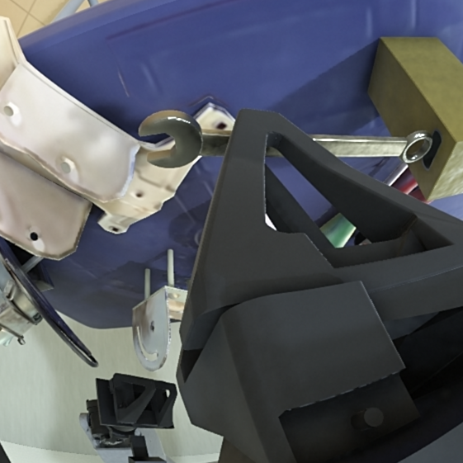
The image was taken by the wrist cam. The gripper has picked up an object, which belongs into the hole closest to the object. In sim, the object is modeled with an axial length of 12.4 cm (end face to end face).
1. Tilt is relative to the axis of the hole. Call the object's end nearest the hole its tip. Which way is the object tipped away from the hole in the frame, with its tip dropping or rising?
dropping
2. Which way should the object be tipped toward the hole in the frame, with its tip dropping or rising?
rising
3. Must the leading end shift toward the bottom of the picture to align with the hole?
Yes
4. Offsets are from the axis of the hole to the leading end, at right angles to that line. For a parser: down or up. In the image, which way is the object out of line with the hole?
up
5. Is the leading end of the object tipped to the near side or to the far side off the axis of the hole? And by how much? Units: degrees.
15 degrees to the far side
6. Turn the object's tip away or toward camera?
toward
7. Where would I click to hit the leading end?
(429, 146)
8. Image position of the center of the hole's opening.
(431, 149)
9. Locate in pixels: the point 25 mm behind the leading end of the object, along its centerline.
(388, 147)
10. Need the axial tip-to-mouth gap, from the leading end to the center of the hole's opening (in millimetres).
1.1
